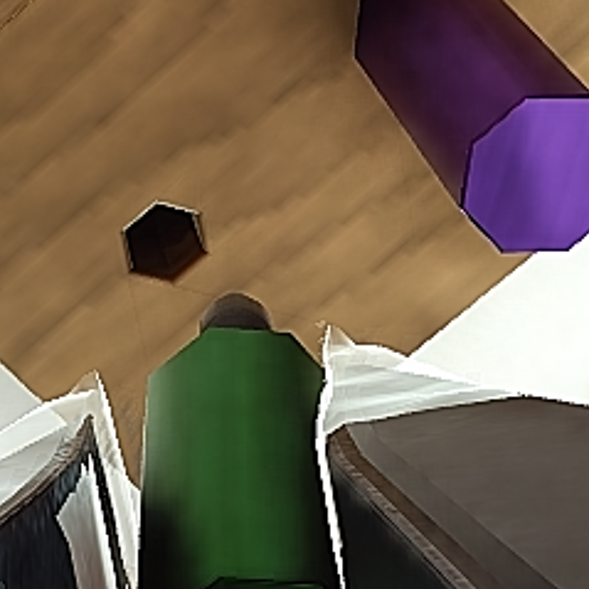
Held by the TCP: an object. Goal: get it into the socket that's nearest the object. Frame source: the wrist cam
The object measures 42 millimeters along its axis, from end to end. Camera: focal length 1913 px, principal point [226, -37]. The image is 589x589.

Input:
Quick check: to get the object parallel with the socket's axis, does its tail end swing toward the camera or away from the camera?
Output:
away
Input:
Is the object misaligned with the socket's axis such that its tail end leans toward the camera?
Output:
yes
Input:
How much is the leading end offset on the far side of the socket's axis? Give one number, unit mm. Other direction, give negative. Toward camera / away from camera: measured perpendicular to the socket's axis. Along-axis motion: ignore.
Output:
-6.2
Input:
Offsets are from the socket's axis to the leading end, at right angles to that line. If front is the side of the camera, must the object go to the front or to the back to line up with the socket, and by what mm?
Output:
To the back, 6.2 mm.
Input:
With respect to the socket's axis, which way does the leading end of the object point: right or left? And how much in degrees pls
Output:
right, 6°
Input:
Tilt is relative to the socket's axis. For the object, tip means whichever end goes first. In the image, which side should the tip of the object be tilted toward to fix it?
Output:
Left
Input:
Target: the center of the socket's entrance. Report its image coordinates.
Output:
[165, 244]
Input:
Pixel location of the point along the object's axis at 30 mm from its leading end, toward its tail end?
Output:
[250, 546]
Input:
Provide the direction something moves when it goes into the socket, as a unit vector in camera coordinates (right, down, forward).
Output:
[-0.17, -0.33, 0.93]
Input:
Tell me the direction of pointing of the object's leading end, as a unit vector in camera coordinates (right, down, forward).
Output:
[-0.02, -0.23, 0.97]
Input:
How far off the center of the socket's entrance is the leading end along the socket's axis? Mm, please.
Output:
21.6 mm
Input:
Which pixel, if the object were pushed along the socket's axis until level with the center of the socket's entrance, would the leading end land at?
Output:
[184, 161]
